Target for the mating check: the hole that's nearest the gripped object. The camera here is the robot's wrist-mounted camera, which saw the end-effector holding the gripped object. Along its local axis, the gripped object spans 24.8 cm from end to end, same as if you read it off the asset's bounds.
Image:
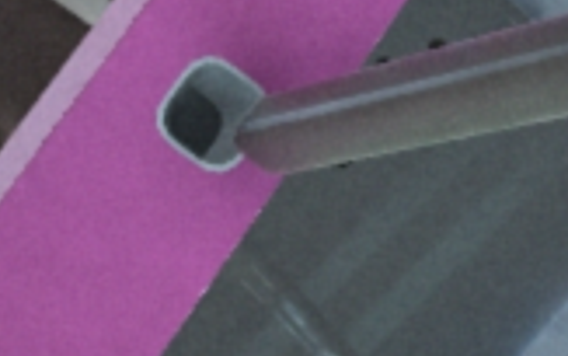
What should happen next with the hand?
Swing the gripped object's rear end 8° to the left, pivoting on its leading end. Shift the gripped object 3.9 mm to the left and 1.9 mm toward the top of the picture. Then push it straight in.
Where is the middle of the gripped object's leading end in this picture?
(268, 136)
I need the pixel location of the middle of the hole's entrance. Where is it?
(214, 113)
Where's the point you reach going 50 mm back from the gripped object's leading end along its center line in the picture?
(550, 68)
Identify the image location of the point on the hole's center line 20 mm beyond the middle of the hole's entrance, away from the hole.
(269, 96)
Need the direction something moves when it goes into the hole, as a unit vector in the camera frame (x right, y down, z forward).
[-0.37, 0.20, 0.91]
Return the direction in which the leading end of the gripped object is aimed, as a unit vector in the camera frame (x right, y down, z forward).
[-0.50, 0.22, 0.84]
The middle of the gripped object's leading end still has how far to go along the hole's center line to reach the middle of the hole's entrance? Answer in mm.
Can't tell exactly from nearly end-on: probably 0 to 22 mm. A look from the side would settle it.
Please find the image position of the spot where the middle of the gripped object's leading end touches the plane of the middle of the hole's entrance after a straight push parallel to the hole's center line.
(259, 138)
